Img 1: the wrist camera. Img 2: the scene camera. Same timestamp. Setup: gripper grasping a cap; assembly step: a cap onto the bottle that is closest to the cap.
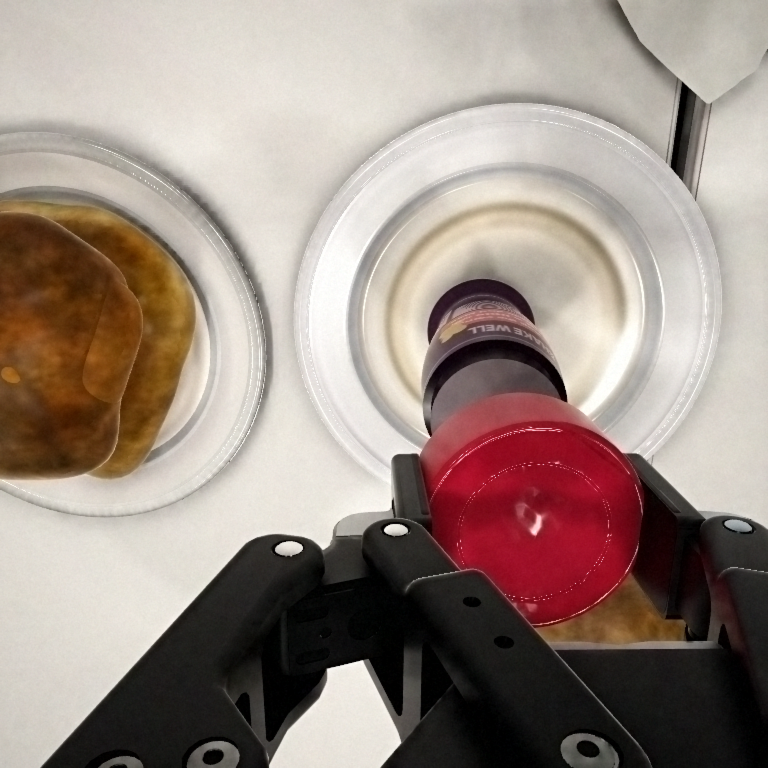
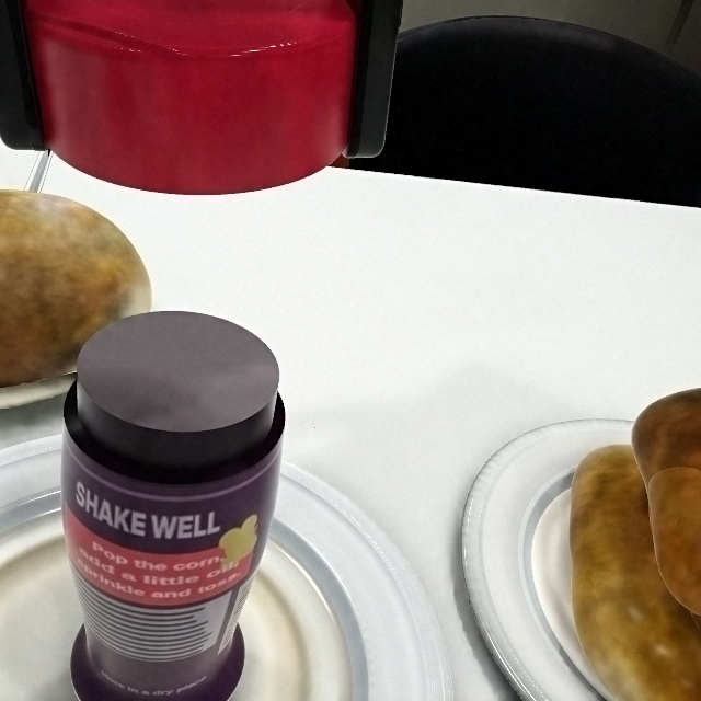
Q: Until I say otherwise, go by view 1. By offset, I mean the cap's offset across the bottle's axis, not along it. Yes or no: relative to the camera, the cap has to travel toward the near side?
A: No

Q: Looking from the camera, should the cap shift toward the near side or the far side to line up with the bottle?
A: Far side

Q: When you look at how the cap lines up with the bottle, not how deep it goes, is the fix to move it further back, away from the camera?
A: Yes

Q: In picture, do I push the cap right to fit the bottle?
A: No

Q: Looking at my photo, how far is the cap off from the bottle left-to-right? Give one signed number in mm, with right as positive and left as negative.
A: +1 mm

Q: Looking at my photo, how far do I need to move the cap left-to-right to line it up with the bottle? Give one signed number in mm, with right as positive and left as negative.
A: -1 mm

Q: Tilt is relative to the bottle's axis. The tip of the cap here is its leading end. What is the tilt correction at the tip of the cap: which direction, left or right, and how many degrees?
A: Right, 7°
